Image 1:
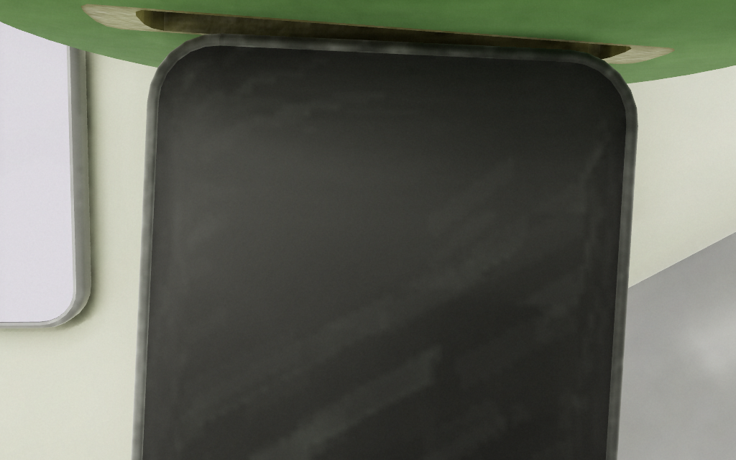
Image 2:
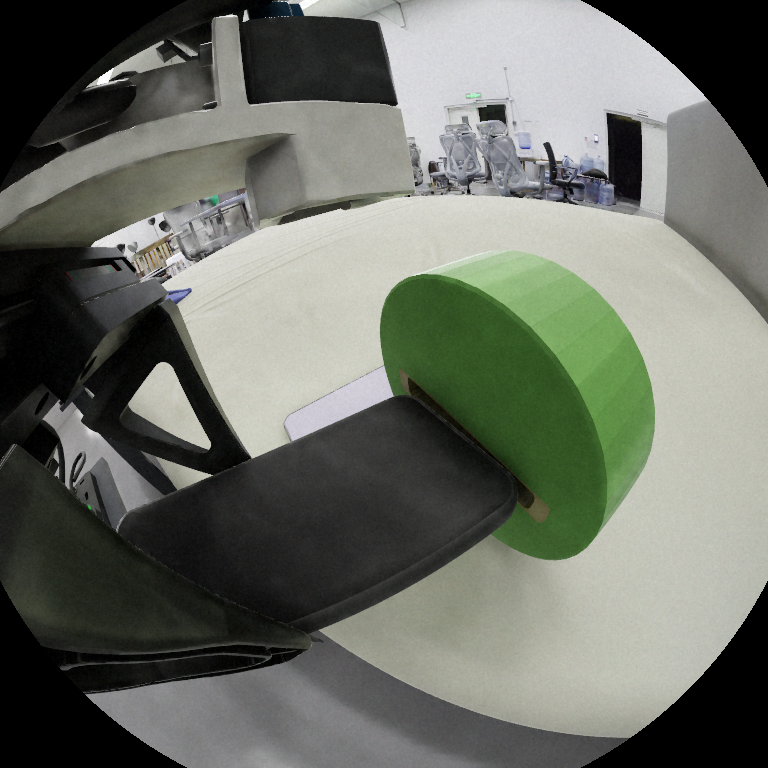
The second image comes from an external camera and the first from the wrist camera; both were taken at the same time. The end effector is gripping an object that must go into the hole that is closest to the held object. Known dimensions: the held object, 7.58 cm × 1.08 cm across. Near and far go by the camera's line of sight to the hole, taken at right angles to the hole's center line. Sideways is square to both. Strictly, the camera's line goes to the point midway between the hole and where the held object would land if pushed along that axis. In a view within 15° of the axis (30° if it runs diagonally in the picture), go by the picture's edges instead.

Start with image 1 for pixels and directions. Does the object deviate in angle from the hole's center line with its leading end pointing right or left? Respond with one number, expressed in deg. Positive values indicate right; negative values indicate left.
1
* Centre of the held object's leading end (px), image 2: (460, 438)
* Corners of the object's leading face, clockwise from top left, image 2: (415, 392), (520, 477), (516, 496), (417, 410)
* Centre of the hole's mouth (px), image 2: (462, 436)
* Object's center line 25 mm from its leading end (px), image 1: (385, 203)
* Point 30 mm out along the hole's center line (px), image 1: (385, 226)
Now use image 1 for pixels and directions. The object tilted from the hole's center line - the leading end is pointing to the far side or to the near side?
Far side
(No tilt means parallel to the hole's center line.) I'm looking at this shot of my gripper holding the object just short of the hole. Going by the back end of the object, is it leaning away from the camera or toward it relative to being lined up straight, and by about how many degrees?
Toward the camera, 4°
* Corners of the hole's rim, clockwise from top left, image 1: (129, 9), (638, 47), (598, 61), (149, 29)
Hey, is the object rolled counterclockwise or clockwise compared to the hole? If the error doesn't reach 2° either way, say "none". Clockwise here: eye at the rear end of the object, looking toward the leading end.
Counterclockwise
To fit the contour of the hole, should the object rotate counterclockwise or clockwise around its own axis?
Clockwise
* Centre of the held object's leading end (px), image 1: (393, 46)
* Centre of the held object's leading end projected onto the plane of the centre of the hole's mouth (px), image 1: (394, 38)
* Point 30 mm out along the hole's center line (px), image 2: (398, 477)
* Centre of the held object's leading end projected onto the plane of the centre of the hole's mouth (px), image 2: (462, 436)
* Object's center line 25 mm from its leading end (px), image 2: (405, 468)
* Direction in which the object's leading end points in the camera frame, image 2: [0.87, -0.38, 0.31]
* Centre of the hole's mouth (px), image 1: (393, 38)
